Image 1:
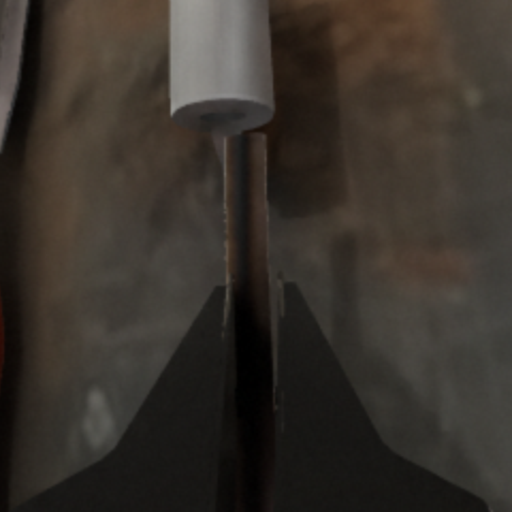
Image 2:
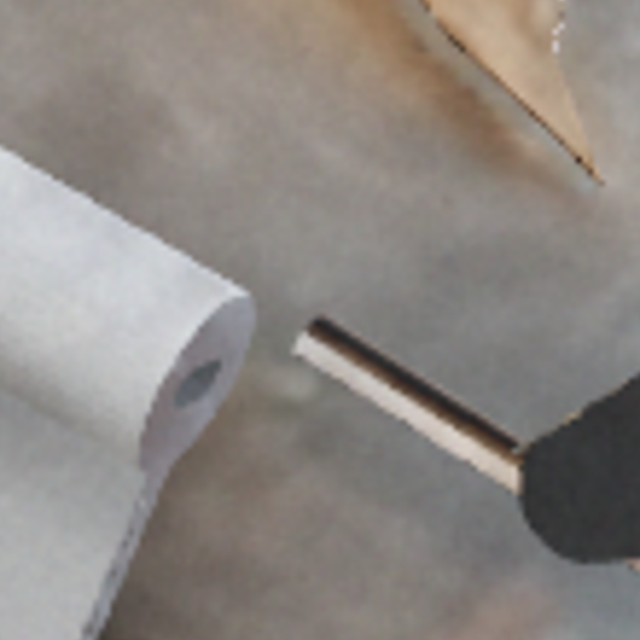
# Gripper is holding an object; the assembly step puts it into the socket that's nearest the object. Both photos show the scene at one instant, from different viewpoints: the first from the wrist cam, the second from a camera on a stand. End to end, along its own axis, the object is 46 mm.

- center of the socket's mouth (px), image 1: (222,116)
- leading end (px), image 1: (244,135)
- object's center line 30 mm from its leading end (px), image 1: (256,430)
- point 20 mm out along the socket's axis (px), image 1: (228,287)
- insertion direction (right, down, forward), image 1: [-0.04, -0.92, 0.39]
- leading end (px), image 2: (308,331)
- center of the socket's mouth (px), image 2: (196,384)
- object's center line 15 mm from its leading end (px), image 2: (514,461)
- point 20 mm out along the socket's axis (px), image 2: (476,549)
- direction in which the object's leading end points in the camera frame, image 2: [-0.84, -0.53, 0.15]
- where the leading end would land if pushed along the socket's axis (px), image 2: (248,296)
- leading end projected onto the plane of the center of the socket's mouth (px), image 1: (242,99)

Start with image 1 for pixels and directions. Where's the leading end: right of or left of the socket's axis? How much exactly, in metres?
right, 0.002 m

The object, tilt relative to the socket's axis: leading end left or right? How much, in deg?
0°

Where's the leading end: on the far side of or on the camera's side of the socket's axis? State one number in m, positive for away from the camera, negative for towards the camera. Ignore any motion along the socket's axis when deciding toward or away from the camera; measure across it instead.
-0.006

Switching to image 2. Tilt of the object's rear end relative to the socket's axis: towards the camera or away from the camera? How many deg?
0°
